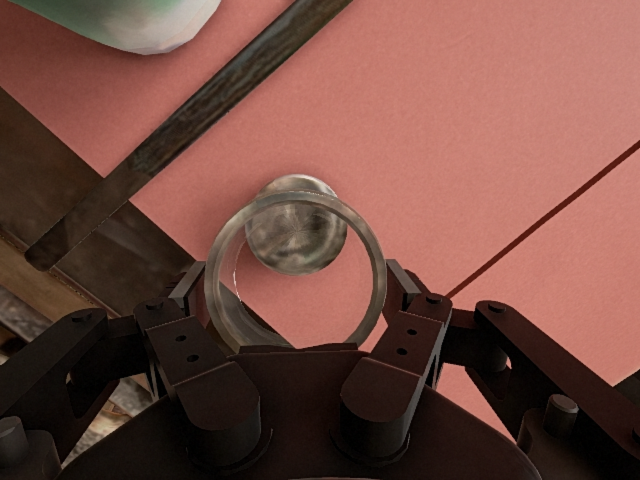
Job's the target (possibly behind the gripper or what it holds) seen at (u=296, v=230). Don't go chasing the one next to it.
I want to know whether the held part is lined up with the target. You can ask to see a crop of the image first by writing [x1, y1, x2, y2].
[170, 180, 420, 430]
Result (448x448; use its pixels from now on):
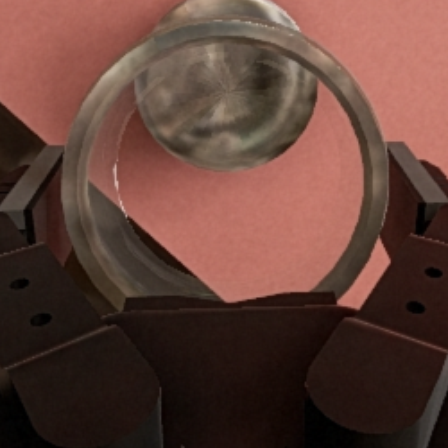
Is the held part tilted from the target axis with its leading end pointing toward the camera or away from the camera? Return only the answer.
Away
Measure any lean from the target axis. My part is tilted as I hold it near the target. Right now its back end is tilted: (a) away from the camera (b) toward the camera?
b
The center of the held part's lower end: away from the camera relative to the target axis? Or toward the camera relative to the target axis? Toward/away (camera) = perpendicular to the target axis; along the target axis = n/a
Away
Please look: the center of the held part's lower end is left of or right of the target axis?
Right
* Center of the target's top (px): (226, 91)
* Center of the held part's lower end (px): (229, 168)
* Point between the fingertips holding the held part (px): (229, 175)
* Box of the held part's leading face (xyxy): [111, 53, 345, 287]
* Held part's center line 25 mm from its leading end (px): (228, 172)
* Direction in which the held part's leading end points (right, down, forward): [-0.06, 0.06, 1.00]
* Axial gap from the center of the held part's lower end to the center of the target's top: 45.8 mm
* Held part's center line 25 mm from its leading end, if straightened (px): (229, 206)
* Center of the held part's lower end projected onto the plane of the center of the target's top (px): (230, 120)
